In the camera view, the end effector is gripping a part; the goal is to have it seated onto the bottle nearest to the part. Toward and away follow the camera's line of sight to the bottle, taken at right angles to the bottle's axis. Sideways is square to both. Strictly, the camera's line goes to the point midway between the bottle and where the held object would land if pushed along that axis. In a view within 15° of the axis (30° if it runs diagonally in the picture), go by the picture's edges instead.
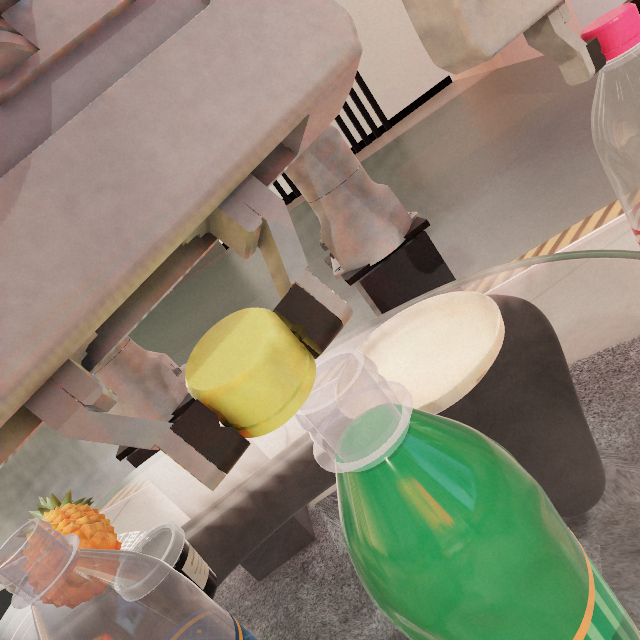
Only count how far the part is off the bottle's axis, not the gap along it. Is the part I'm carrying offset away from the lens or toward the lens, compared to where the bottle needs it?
It's offset away from the lens.
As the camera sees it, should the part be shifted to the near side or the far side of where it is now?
the near side
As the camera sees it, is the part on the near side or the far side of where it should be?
the far side
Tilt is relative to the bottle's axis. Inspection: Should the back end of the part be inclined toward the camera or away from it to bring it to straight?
The back end should be inclined 15.0° away from the camera.
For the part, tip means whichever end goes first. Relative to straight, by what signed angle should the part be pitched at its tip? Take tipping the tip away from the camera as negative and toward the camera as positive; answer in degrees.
+15.0°
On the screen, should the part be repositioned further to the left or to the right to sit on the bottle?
It should be repositioned further to the right.
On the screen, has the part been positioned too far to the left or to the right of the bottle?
It has been positioned too far to the left.
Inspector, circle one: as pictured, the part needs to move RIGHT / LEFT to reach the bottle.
Right
